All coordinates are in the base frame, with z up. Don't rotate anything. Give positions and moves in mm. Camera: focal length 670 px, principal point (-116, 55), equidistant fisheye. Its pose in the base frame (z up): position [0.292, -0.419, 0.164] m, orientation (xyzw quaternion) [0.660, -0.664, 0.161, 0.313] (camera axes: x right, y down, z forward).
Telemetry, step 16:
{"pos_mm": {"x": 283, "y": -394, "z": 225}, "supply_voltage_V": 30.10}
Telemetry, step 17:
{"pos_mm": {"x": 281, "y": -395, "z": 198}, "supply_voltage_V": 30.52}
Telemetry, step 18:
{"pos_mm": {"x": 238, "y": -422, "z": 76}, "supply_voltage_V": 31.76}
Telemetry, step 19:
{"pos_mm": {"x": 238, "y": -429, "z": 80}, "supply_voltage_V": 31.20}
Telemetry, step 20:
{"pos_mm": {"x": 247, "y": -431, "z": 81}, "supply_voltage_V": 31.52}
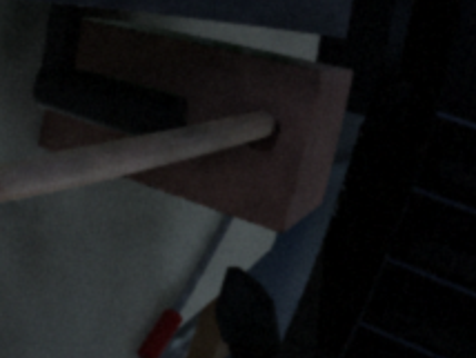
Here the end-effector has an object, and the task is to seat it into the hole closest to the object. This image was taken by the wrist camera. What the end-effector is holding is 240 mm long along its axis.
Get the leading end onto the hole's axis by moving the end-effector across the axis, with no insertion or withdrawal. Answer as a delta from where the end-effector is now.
{"x": -4, "y": 0, "z": -1}
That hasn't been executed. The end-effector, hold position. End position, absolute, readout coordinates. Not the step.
{"x": 247, "y": -431, "z": 81}
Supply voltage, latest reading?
31.52 V
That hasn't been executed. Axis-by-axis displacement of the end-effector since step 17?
{"x": -34, "y": -36, "z": -117}
